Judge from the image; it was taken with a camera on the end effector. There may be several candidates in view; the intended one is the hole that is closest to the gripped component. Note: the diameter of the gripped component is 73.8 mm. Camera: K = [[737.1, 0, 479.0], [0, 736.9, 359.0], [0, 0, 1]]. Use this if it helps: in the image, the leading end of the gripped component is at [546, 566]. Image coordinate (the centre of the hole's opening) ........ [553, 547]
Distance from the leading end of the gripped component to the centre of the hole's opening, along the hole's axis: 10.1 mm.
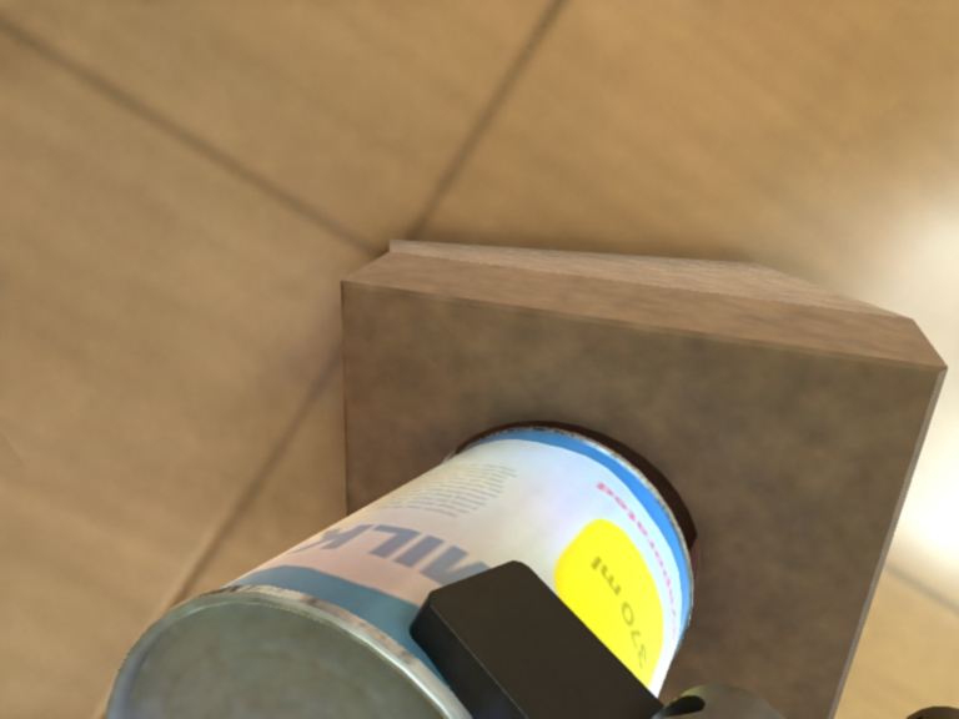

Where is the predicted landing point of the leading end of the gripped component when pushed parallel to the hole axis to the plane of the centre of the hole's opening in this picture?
[554, 543]
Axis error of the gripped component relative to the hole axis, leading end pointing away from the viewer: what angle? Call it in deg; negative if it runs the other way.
+10
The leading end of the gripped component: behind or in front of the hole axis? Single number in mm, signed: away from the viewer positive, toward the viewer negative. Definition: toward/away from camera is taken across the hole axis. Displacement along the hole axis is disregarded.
-1
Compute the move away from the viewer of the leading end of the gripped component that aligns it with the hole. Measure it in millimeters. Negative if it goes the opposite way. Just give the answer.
+1
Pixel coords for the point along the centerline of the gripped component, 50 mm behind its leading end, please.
[459, 664]
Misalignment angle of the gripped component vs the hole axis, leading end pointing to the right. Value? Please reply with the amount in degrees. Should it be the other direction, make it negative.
+11
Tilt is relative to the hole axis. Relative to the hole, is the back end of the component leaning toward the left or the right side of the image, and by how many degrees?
Toward the left side, 11 degrees
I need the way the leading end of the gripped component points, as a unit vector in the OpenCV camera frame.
[0.42, -0.14, 0.90]
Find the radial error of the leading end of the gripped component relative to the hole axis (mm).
1 mm
